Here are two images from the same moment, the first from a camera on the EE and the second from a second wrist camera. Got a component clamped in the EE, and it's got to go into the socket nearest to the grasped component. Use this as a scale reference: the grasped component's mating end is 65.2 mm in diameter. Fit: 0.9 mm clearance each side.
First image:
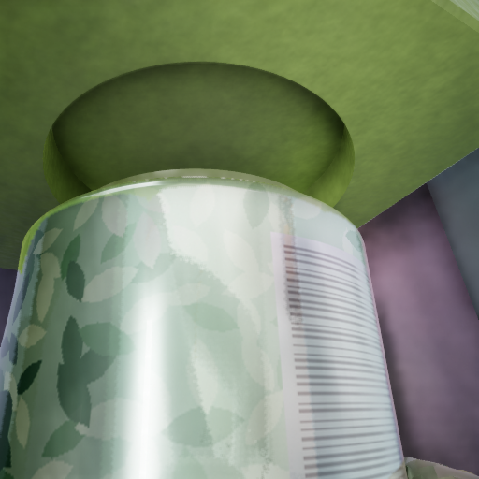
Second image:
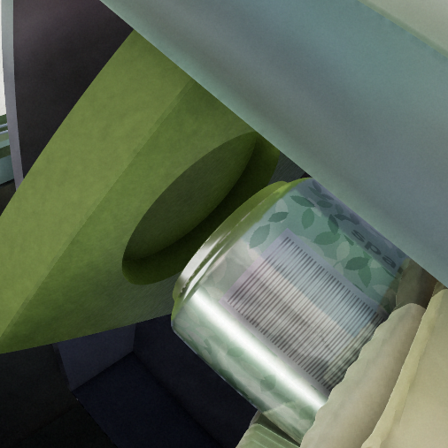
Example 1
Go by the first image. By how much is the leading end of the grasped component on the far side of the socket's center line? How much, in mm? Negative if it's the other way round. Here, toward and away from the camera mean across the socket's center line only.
0
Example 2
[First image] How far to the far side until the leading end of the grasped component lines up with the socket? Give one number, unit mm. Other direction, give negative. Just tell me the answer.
0
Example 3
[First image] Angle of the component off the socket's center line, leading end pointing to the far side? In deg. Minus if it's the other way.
-4
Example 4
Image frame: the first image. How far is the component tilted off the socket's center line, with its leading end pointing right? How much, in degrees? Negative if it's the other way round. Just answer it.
1
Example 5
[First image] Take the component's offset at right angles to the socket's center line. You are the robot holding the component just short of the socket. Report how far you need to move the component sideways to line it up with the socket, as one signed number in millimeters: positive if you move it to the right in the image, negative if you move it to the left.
+1 mm
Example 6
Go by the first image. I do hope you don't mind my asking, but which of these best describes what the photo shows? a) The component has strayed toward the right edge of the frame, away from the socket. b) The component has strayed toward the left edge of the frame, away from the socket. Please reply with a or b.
b
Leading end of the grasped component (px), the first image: (200, 235)
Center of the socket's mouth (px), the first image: (204, 189)
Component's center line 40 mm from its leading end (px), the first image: (200, 446)
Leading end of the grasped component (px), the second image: (230, 241)
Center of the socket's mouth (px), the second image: (206, 213)
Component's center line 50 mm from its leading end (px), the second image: (351, 347)
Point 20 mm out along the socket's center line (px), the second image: (250, 256)
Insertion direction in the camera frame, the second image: [-0.71, -0.61, 0.35]
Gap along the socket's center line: 12 mm
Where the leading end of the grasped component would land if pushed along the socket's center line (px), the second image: (205, 216)
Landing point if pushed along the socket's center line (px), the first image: (199, 189)
